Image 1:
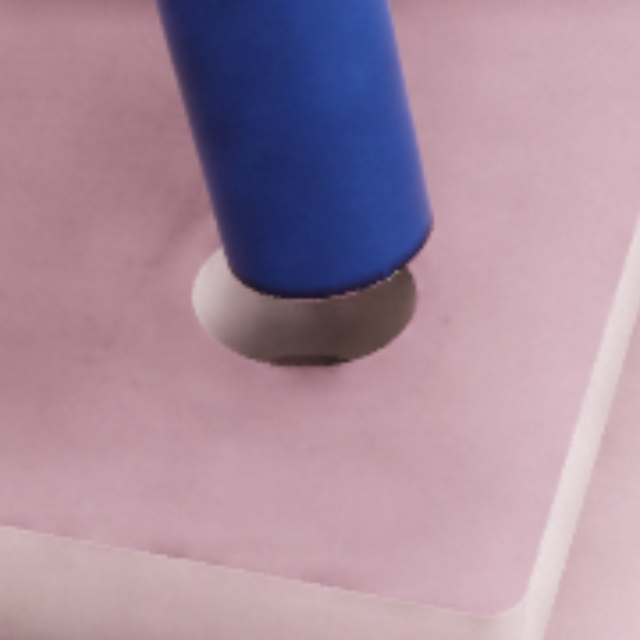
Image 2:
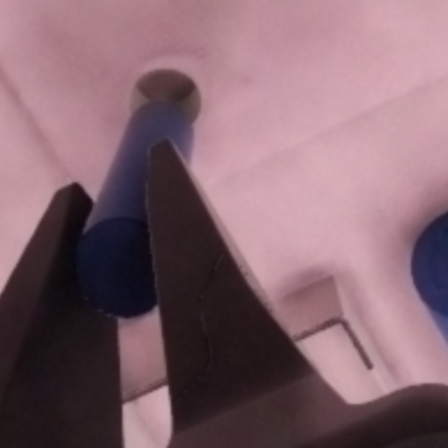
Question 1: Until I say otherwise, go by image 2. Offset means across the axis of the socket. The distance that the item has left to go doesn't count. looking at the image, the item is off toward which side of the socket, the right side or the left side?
the left side

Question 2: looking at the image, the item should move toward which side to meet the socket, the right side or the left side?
the right side

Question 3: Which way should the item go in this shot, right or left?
It should go right.

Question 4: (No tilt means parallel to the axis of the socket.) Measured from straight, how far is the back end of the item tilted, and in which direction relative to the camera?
10.2°, toward the camera

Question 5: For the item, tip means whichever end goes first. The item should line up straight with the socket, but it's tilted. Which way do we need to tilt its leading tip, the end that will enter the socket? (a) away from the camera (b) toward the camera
b

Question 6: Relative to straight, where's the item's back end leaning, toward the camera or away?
It's leaning toward the camera.

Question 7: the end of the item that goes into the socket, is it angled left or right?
right

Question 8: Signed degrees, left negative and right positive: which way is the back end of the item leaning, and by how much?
-5.5°

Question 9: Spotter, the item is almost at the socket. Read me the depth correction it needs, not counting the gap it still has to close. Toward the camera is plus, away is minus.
+3.7 mm
